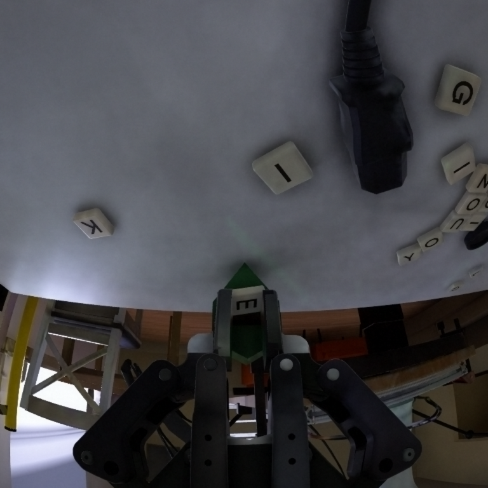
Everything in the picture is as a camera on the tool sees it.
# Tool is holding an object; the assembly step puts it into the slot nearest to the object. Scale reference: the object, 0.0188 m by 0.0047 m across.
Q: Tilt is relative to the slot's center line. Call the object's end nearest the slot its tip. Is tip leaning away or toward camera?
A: toward
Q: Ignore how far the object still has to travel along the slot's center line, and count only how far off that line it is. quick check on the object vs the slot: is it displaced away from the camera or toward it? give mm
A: away from the camera, 4.4 mm
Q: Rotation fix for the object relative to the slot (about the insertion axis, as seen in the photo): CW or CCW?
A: CW
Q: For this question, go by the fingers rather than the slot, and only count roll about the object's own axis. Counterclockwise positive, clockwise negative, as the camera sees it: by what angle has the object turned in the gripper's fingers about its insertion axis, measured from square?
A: 11°
